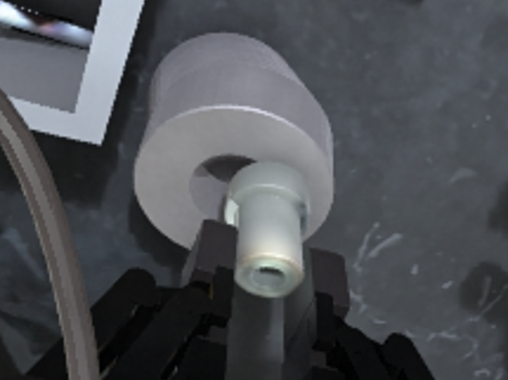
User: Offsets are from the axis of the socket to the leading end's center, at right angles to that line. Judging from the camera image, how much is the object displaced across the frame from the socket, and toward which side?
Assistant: 9 mm toward the right
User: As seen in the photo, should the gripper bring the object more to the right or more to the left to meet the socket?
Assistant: It should bring it more to the left.
